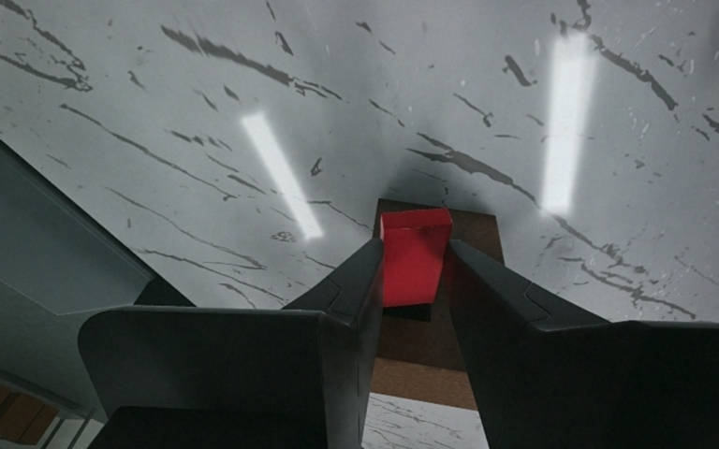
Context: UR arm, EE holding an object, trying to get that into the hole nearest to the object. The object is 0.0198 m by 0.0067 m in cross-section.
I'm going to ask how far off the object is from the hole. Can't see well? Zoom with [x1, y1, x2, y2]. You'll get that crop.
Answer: [360, 180, 530, 350]
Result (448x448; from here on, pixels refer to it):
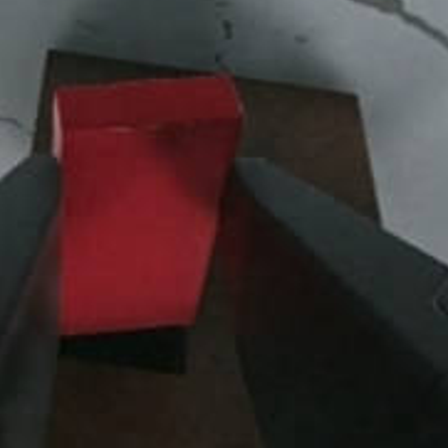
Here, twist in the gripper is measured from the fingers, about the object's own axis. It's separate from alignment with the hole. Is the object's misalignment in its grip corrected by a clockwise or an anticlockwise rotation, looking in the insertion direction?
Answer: Clockwise
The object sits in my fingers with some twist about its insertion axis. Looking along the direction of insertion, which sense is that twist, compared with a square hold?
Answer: Counterclockwise
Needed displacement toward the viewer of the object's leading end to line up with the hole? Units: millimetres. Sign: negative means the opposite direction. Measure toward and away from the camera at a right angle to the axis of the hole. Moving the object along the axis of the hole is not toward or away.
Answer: 0.6
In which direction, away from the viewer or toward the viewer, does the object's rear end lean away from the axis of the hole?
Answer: Toward
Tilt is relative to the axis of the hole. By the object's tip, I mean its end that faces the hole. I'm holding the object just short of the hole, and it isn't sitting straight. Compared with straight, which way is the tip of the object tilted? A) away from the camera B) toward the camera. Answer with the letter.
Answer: A
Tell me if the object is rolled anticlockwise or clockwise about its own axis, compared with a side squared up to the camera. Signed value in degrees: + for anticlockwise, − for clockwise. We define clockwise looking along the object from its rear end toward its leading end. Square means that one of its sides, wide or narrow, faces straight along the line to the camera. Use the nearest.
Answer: 17
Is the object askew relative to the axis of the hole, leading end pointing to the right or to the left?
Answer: Right
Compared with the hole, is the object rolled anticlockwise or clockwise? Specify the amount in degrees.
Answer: Anticlockwise, 13 deg
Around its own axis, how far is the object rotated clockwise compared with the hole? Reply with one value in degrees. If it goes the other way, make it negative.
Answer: -13
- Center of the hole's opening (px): (112, 339)
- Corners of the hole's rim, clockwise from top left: (43, 303), (185, 326), (185, 376), (36, 352)
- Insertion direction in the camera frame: [-0.07, 0.70, 0.71]
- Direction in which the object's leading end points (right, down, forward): [0.03, 0.67, 0.74]
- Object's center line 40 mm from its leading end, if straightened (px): (178, 111)
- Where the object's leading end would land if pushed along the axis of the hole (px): (112, 335)
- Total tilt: 6 deg
